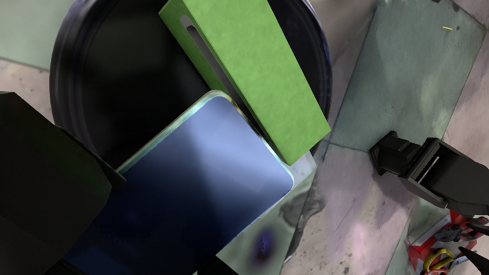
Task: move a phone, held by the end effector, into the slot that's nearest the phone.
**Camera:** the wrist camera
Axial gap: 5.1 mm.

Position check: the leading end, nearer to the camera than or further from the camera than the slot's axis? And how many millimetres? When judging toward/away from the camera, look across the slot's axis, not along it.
Can't tell exactly from this view: probably between 11.0 mm nearer and 0.0 mm. A closer look or another angle would help.

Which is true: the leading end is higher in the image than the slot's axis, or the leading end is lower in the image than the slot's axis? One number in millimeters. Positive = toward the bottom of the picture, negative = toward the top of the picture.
34.5

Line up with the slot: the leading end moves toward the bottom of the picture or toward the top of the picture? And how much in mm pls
34.5 mm up

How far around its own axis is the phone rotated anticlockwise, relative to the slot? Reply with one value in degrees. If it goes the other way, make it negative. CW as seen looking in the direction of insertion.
4

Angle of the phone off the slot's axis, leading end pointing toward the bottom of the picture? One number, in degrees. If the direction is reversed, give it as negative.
-1

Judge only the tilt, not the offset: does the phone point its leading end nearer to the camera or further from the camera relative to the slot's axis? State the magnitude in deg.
8° nearer

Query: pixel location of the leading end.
x=261, y=136

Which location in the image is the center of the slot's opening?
x=231, y=89

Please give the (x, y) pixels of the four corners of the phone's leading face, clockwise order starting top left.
x=221, y=88, x=225, y=91, x=297, y=180, x=289, y=171

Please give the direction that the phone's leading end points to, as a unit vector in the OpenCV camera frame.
[0.76, -0.65, 0.01]

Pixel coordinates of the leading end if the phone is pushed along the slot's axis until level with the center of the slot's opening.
x=267, y=131
